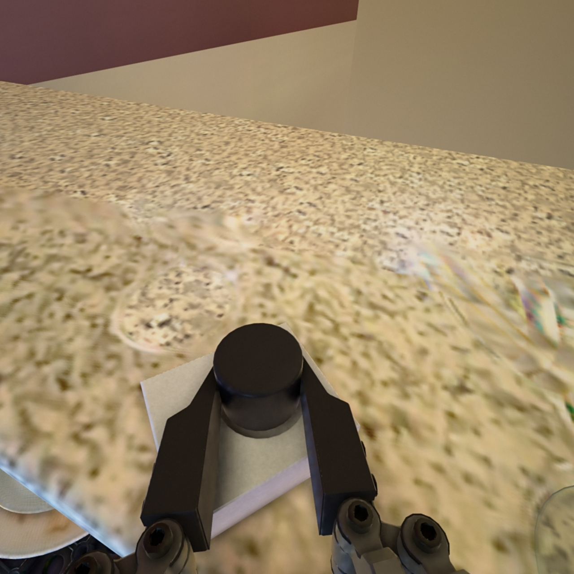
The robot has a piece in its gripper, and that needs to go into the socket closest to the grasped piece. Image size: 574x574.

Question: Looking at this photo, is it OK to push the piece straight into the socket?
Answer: Yes. It's lined up and straight, so push it straight in.
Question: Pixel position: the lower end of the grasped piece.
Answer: (260, 391)
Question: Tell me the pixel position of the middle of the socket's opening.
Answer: (262, 392)
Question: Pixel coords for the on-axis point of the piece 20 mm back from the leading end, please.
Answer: (258, 361)
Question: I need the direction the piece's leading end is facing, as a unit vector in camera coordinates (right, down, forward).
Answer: [-0.01, 0.75, 0.66]
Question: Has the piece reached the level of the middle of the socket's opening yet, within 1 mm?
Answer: yes
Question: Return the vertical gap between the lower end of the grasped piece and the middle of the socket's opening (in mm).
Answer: 1 mm
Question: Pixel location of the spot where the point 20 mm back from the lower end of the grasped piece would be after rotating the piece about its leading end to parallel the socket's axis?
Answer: (258, 362)
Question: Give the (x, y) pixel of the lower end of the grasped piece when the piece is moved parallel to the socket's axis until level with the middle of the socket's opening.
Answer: (261, 392)
